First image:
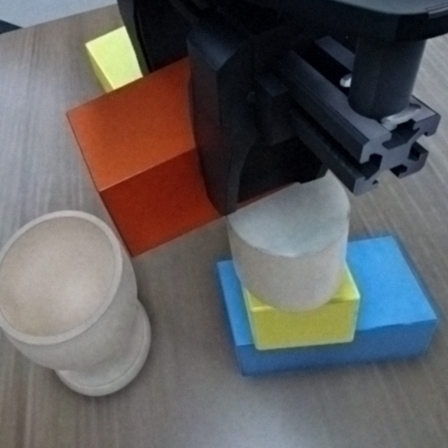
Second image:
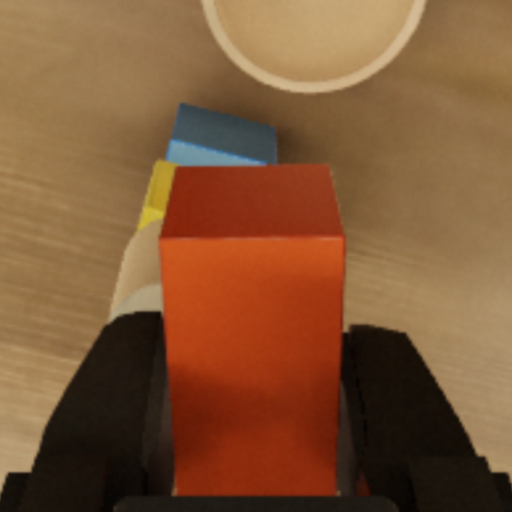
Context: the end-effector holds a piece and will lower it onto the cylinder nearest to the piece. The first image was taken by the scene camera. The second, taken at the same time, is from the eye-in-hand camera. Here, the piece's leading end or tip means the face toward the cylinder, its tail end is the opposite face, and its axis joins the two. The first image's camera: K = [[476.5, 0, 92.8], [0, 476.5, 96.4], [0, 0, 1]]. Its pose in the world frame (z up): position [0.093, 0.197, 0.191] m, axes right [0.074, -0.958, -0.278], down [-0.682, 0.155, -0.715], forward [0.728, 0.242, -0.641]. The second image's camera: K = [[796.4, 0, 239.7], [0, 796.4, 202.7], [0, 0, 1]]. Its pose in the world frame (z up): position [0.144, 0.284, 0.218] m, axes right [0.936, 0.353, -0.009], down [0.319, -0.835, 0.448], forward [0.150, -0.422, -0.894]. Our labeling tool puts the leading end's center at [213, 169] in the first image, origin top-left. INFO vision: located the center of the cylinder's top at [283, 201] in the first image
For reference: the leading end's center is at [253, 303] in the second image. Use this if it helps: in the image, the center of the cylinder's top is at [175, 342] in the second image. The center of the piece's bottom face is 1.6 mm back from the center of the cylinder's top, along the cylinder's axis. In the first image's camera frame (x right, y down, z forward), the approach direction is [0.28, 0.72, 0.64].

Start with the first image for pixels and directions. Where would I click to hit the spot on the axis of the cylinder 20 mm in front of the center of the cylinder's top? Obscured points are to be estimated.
[281, 150]

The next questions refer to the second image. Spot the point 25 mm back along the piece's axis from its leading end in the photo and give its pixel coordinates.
[255, 380]

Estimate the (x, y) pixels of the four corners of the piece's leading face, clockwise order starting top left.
[172, 165], [332, 163], [323, 420], [187, 422]

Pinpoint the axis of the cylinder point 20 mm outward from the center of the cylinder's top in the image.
[166, 406]

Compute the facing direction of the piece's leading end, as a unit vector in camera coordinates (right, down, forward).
[0.00, -0.42, 0.91]

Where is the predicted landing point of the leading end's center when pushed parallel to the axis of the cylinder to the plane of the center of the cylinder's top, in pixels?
[253, 298]

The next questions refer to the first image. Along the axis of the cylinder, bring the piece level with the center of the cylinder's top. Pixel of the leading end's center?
[213, 172]

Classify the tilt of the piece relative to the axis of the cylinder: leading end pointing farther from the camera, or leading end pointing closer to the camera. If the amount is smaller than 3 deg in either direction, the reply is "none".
none

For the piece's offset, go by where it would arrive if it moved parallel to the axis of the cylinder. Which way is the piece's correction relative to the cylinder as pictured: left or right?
Right

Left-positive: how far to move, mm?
-17 mm

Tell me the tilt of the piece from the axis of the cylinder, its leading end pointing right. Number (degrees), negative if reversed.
1

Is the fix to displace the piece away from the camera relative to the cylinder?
No

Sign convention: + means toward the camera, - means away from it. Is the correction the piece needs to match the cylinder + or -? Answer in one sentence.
The correction is +.

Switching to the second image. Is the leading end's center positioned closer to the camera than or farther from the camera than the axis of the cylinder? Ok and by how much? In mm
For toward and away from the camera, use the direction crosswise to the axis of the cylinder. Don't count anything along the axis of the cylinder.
Closer, 12 mm

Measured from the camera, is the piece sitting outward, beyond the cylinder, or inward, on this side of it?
Inward
